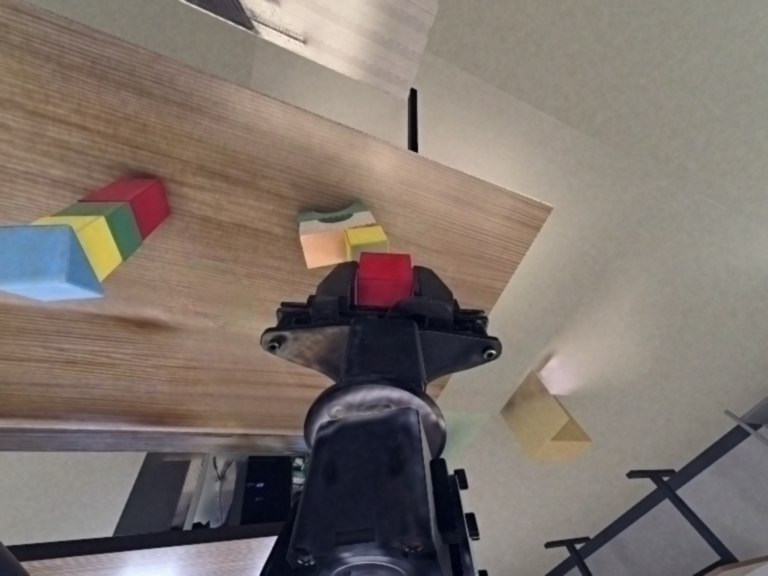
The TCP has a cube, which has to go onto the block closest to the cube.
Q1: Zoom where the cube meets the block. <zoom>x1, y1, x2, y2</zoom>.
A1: <zoom>320, 170, 470, 320</zoom>
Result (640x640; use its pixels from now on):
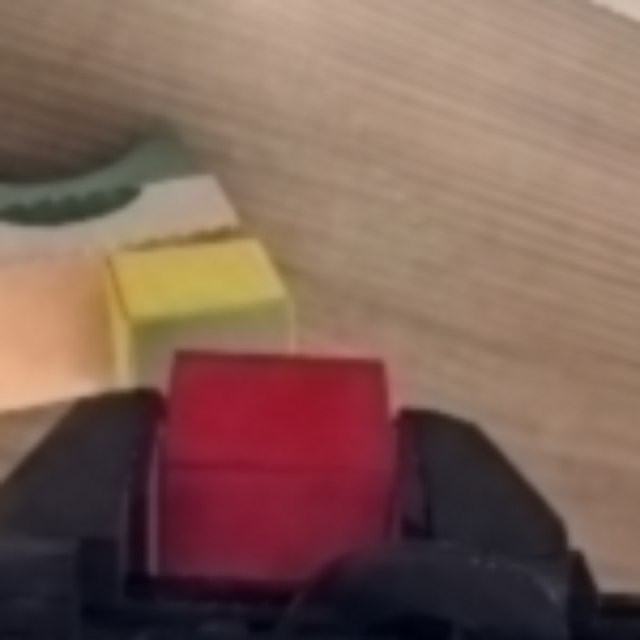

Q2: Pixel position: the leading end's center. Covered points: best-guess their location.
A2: (274, 436)

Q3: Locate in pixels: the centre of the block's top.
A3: (215, 387)

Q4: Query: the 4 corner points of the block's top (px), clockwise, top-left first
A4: (123, 319), (296, 298), (300, 450), (138, 473)

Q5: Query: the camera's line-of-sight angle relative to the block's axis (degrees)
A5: 29

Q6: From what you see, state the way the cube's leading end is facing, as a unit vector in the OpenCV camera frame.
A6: [0.01, -0.57, 0.82]

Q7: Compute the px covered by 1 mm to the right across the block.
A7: 5.8

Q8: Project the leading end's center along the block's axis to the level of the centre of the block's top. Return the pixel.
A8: (229, 337)

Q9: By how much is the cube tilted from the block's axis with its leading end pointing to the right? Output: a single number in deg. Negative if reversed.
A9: +13

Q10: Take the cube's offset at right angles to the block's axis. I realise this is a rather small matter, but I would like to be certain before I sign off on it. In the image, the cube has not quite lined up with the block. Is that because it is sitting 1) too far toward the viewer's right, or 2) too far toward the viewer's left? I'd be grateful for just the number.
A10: 1

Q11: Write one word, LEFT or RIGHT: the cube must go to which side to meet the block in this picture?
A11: LEFT

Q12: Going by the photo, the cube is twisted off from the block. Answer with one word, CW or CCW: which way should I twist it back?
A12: CCW

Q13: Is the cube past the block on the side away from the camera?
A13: No

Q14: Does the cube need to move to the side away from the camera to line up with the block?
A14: Yes

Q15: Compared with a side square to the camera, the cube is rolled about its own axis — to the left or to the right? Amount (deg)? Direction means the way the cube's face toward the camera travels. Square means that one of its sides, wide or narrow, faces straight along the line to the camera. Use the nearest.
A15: 2° right

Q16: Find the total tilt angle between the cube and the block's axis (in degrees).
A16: 13
